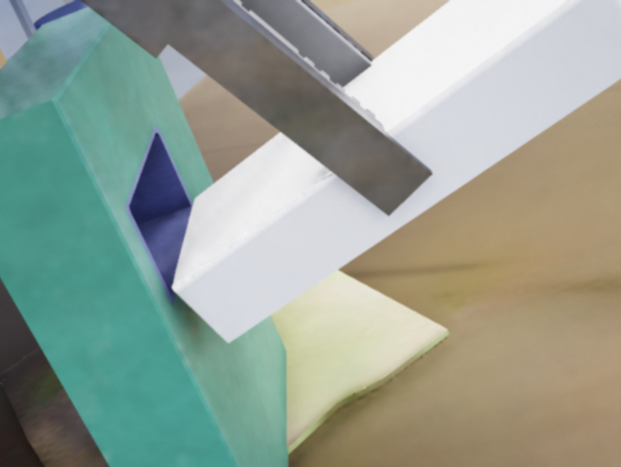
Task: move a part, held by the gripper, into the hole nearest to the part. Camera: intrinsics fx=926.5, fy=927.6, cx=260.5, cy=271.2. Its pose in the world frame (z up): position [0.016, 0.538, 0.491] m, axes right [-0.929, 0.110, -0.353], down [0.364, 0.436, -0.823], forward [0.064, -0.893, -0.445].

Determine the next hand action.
Swing the part's back end 17 degrees down in the image and 10 degrees away from the camera, pivoting on its leading end. Move the part 17.0 mm up in the image. Then slide it straight in.
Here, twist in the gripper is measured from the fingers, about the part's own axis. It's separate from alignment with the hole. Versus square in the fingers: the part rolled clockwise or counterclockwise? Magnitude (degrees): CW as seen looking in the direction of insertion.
1 degree counterclockwise
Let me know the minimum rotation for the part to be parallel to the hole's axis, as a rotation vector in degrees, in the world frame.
[-3, -20, 2]
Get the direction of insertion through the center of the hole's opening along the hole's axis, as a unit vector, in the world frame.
[0.99, -0.14, 0.00]
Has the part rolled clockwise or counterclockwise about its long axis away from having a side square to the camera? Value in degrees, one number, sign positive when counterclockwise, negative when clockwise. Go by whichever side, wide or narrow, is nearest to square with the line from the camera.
21
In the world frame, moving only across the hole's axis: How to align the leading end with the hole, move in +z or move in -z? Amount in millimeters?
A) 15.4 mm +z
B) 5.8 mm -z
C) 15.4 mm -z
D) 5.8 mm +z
A
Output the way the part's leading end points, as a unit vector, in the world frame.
[0.93, -0.17, -0.34]
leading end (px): [207, 266]
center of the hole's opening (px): [163, 206]
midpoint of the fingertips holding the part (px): [398, 145]
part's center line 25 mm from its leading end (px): [287, 208]
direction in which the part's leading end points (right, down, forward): [-0.76, 0.54, 0.36]
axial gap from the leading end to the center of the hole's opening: 5.7 mm
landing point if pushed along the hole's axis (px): [185, 273]
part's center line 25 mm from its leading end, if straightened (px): [305, 234]
